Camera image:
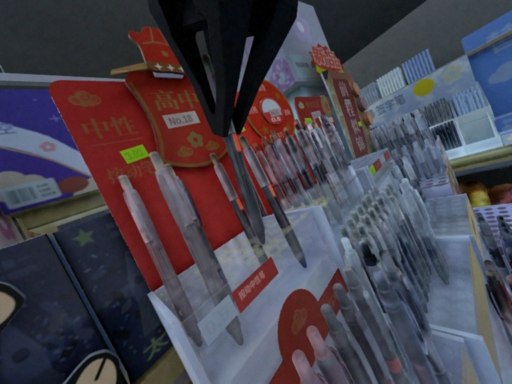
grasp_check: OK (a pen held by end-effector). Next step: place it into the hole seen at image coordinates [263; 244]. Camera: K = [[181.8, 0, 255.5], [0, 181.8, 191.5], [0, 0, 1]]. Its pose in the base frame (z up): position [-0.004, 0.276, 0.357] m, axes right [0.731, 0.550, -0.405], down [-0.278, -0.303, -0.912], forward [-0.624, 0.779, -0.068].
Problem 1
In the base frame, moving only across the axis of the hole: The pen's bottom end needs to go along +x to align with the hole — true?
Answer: no
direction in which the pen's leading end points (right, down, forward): [0.29, 0.94, 0.18]
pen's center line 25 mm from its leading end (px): [254, 215]
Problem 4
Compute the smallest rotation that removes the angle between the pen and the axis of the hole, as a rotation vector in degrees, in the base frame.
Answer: [-1, -10, 0]
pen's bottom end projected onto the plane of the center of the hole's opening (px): [264, 246]
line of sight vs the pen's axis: 64°
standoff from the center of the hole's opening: 2.6 mm
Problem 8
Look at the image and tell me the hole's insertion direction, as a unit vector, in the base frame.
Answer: [0.00, 0.00, -1.00]
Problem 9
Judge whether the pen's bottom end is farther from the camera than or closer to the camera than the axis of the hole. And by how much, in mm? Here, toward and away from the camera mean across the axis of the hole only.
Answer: Can't tell exactly from this view: somewhere between 8.0 mm closer and 3.0 mm farther. I'd look again from closer, or from another side.
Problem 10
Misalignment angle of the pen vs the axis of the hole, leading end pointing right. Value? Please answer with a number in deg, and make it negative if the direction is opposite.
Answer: -6
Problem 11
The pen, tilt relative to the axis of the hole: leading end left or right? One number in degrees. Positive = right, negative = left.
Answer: -6
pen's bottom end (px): [263, 243]
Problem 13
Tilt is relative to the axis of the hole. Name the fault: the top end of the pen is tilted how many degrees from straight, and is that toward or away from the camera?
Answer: 7 degrees toward the camera
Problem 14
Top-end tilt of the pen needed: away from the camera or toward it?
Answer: The top end needs tilting 7° away from the camera.
